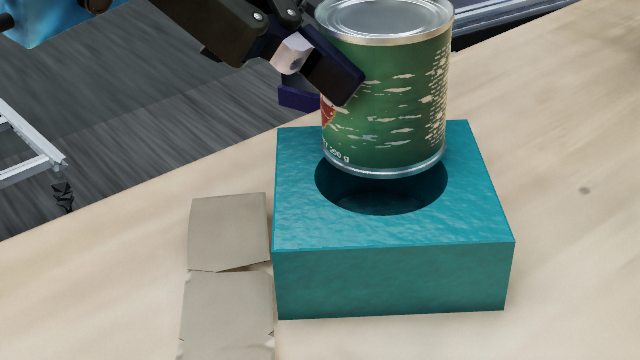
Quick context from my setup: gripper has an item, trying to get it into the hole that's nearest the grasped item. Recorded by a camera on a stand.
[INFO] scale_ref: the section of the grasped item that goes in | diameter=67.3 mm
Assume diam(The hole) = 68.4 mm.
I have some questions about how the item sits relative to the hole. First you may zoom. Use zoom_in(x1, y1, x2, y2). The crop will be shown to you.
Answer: zoom_in(170, 0, 530, 360)
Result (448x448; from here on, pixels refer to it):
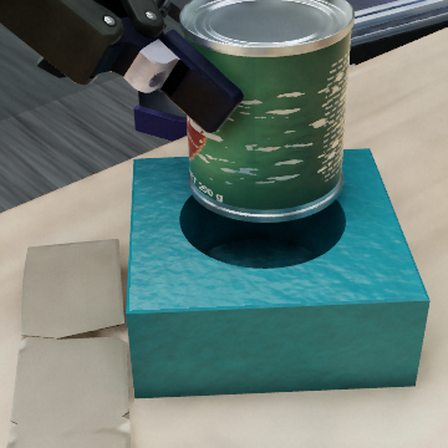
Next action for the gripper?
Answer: Shift the item 1 mm left and 25 mm closer to the camera. Then slide it straight in.
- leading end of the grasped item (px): [265, 179]
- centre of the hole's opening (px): [262, 216]
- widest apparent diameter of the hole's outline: 166 px
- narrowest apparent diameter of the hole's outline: 95 px
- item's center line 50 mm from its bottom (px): [265, 74]
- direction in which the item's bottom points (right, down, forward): [0.05, 0.82, 0.57]
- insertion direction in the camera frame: [0.04, 0.81, 0.58]
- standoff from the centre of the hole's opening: 2 mm
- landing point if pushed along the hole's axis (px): [264, 183]
